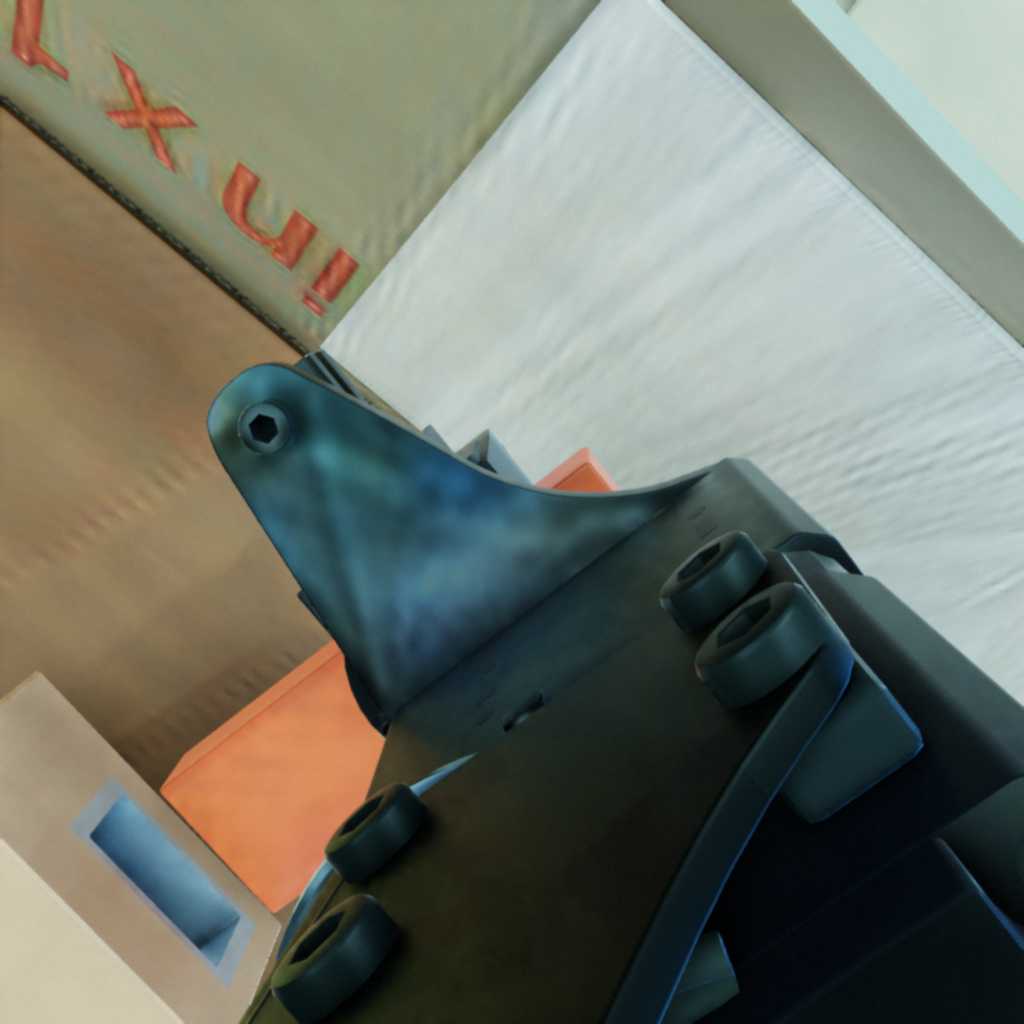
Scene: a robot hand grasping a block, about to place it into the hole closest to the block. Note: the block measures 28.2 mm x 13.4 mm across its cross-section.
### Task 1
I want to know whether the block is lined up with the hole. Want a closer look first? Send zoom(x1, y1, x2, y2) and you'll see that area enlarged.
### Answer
zoom(0, 520, 500, 1020)
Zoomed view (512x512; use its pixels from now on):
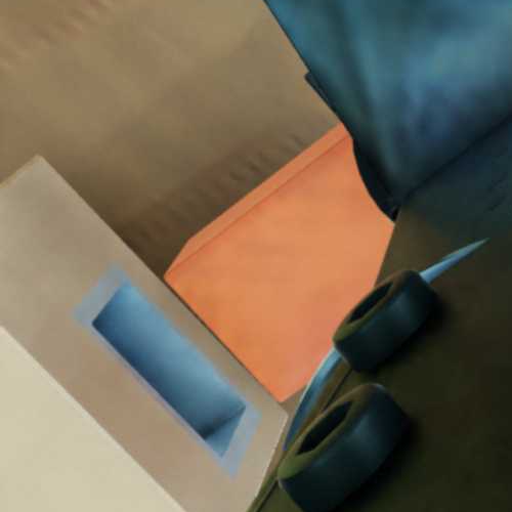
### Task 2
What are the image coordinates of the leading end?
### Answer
[232, 321]
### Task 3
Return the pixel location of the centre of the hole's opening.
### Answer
[172, 366]
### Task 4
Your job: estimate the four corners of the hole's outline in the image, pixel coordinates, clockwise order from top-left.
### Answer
[125, 279], [246, 405], [222, 458], [90, 324]
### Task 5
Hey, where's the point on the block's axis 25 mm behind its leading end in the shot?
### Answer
[347, 234]
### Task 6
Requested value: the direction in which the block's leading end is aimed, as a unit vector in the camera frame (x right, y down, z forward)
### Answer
[-0.78, 0.60, 0.17]
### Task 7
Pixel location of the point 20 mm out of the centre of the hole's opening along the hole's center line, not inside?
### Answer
[263, 295]
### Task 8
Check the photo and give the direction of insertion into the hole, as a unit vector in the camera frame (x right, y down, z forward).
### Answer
[-0.77, 0.62, 0.16]
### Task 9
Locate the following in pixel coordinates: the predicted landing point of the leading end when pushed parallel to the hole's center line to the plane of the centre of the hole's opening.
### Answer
[185, 358]
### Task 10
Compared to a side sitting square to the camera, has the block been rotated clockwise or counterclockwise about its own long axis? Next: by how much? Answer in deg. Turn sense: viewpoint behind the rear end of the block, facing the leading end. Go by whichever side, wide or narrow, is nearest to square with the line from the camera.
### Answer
counterclockwise, 14°
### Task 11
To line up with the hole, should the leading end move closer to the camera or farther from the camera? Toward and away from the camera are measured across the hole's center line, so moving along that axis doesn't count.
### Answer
closer
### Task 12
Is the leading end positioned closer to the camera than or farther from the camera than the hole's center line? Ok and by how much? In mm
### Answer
farther, 4 mm
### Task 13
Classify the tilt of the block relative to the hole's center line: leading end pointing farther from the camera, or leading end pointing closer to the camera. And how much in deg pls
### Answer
farther, 1°
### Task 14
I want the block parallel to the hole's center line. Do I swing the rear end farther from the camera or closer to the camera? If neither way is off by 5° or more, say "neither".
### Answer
neither
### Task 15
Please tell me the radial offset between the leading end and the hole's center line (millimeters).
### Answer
4 mm
